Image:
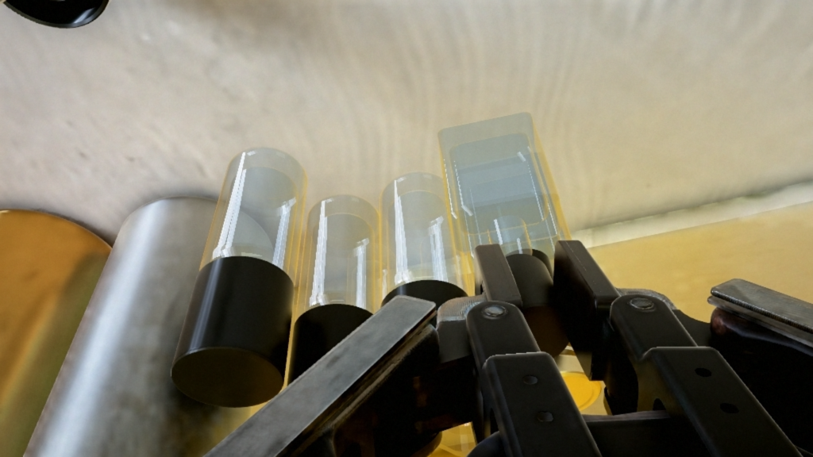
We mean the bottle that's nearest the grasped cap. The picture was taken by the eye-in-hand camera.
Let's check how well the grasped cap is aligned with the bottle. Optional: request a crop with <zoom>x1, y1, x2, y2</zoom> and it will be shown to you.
<zoom>410, 230, 620, 440</zoom>
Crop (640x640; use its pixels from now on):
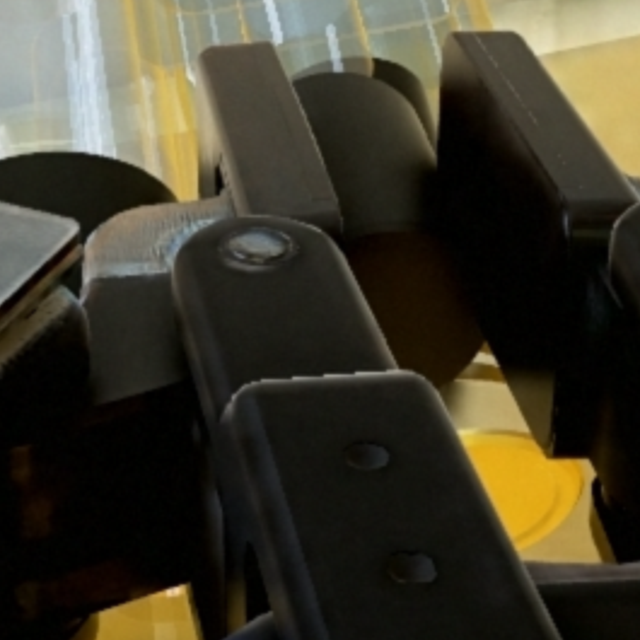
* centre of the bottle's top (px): (312, 75)
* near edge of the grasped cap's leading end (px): (308, 75)
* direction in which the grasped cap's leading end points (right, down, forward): [-0.02, -0.45, 0.89]
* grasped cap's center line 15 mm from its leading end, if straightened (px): (355, 275)
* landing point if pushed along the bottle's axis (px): (314, 90)

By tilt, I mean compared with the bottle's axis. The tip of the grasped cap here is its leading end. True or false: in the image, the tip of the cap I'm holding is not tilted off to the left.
False

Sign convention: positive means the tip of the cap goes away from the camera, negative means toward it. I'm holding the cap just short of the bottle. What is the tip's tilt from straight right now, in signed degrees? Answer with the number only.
17

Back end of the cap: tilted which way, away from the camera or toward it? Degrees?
Toward the camera, 17°

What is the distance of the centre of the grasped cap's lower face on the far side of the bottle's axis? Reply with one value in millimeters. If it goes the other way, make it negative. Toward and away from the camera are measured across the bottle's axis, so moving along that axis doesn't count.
+2.4

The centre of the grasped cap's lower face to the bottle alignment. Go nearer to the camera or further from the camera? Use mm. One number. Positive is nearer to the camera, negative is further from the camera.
+2.4
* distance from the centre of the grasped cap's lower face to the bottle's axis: 2.4 mm
